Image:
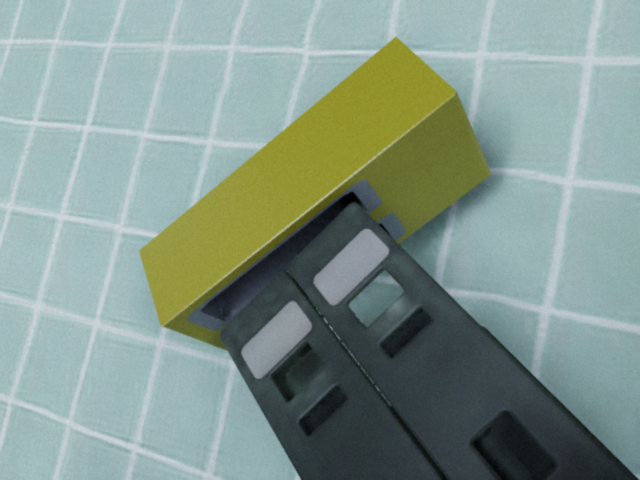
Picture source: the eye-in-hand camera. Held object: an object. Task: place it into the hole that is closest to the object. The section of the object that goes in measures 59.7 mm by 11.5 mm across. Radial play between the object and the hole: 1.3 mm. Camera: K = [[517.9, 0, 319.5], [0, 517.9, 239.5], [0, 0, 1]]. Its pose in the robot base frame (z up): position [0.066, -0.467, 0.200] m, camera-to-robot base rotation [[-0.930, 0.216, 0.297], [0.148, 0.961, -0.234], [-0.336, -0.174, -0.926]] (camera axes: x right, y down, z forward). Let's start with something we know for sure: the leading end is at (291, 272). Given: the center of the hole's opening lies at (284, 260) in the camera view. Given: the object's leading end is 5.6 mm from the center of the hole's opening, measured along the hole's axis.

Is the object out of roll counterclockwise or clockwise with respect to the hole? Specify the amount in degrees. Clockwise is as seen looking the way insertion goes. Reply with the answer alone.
1° counterclockwise
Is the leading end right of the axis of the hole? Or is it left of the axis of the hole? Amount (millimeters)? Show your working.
Leading end at (291, 272), hole at (284, 260)
Gap along the axis ≈ 5.6 mm
Pushed straight in, it lands at (285, 259)
Its miss has a component of 1.2 px right
Scale that way ≈ 3.11 px/mm
Offset = 1.2 / 3.11 = 0.4 mm
So: 0.4 mm right
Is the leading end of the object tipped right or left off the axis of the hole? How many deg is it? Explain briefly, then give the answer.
Leading end at (291, 272)
50 mm back along its center line: (387, 397)
If it were straight, that would be at (365, 412)
The difference has a component of 26.8 px right
At about 3.87 px/mm, that's 26.8 / 3.87 = 6.9 mm
Its rear end leans asin(6.9 / 50) = 8° that way, so its leading end points left
So: 8° left
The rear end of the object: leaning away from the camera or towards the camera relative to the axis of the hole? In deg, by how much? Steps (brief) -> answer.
Leading end at (291, 272)
50 mm back along its center line: (387, 397)
If it were straight, that would be at (365, 412)
The difference has a component of 1.1 px towards the camera
At about 1.3 px/mm, that's 1.1 / 1.3 = 0.8 mm
Its rear end leans asin(0.8 / 50) = 1° that way, so its leading end points away from the camera
So: 1° towards
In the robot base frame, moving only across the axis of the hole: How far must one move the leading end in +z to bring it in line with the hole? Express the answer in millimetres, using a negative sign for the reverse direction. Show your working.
Move right ≈ -0.4 mm, along [-0.90, -0.33, -0.29]
Move away from the camera ≈ -0.1 mm, along [0.15, 0.39, -0.91]
z: -0.4 × -0.29 + -0.1 × -0.91 = 0.2 mm
So: 0.2
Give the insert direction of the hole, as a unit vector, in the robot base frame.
[0.41, -0.86, -0.30]
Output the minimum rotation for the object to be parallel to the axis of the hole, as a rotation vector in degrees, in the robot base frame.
[0, 3, -8]
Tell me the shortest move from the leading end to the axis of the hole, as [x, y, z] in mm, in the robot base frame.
[0.3, 0.1, 0.2]
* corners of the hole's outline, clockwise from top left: (198, 310), (351, 189), (369, 210), (225, 322)
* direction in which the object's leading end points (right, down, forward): [-0.53, -0.61, 0.60]
